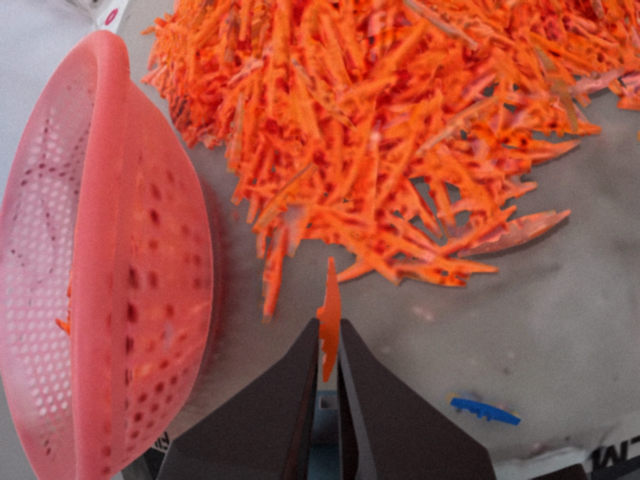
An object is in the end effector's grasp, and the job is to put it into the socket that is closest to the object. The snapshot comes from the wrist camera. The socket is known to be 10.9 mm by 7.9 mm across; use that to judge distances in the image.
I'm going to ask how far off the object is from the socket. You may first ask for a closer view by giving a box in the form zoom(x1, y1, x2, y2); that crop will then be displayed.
zoom(250, 310, 370, 430)
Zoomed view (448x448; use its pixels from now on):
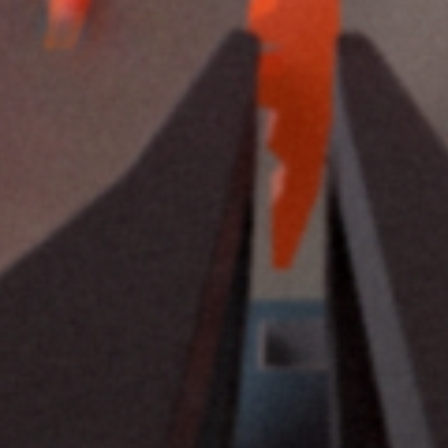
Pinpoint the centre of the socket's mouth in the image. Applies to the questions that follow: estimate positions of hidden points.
(313,344)
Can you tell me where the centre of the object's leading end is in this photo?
(282,254)
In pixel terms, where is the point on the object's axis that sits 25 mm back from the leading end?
(297,44)
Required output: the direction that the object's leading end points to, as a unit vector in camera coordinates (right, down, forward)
[-0.05, 0.98, 0.22]
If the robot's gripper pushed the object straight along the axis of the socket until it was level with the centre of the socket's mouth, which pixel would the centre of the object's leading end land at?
(283,344)
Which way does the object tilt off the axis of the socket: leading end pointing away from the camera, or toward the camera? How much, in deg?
Away, 0.1 degrees
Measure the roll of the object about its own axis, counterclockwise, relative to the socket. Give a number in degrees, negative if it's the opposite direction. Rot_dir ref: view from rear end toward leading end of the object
1.0
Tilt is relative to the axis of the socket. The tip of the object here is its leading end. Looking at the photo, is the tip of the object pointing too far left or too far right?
It's pointing too far left.
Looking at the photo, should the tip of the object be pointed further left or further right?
It should be pointed further right.
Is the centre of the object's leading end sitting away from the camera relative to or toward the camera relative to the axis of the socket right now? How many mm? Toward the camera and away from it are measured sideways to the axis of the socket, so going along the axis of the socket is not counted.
0.0 mm
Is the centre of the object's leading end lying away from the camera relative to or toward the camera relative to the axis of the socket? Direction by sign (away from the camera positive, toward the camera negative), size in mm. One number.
0.0
